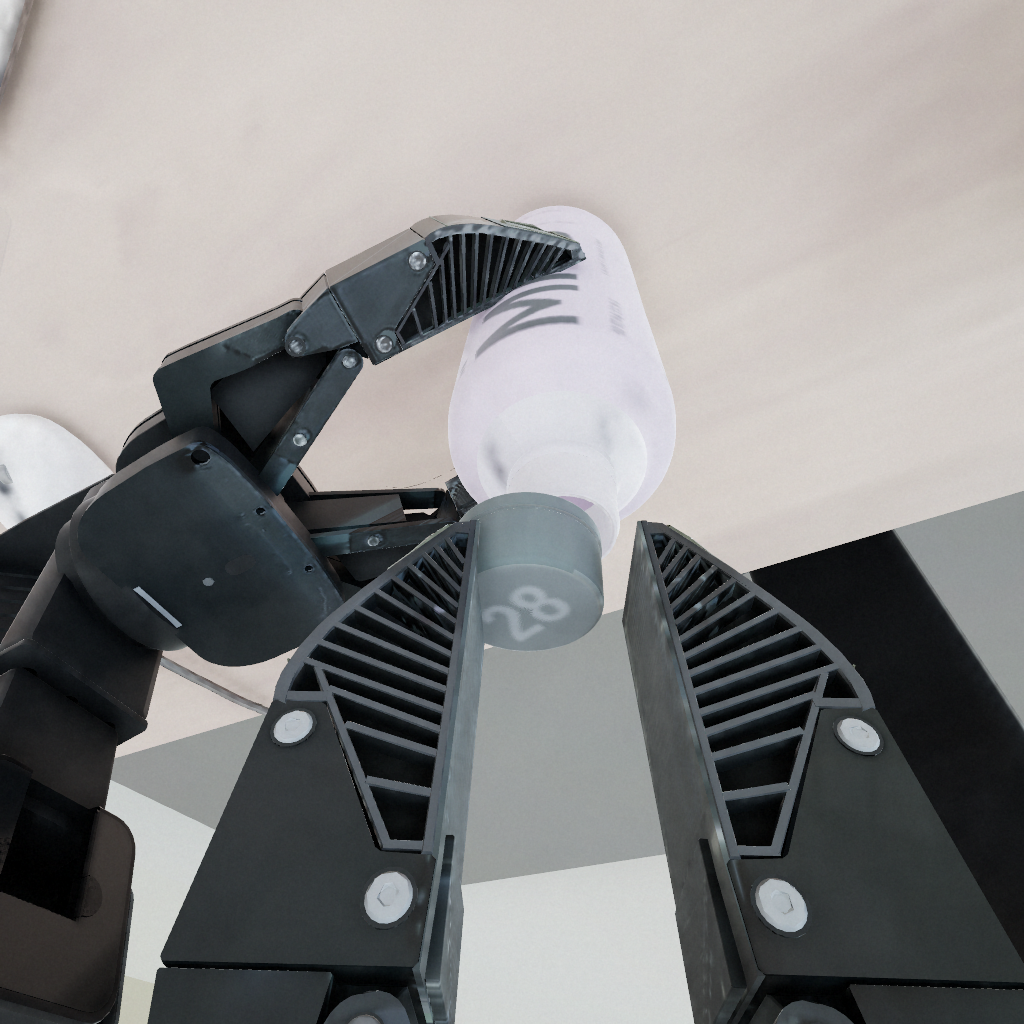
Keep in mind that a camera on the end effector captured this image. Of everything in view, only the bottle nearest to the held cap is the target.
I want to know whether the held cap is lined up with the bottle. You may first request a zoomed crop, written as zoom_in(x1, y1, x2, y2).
zoom_in(360, 340, 680, 660)
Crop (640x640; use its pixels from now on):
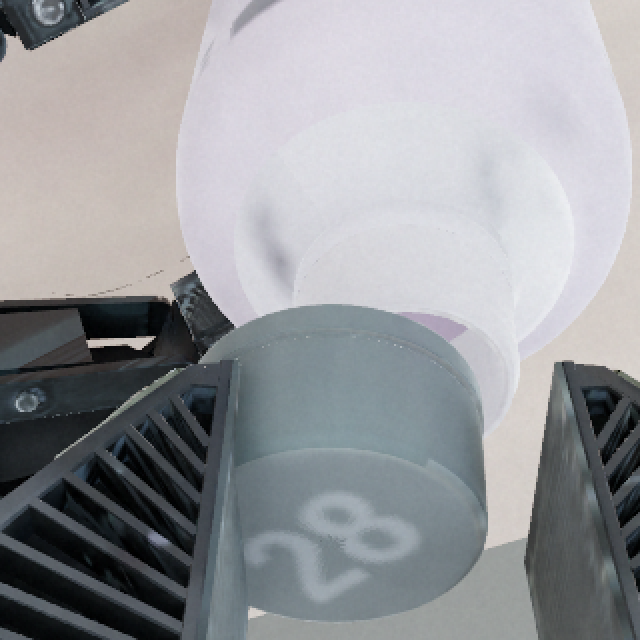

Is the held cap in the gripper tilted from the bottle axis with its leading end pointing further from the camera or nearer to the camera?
Nearer
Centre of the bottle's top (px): (405, 388)
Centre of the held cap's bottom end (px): (333, 408)
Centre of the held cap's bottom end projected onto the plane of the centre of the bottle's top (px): (335, 360)

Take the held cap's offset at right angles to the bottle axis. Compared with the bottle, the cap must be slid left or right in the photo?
Right
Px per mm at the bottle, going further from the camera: 6.7

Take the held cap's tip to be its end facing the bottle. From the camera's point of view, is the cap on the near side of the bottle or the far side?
The near side.
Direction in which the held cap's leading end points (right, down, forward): [0.03, -0.71, 0.71]
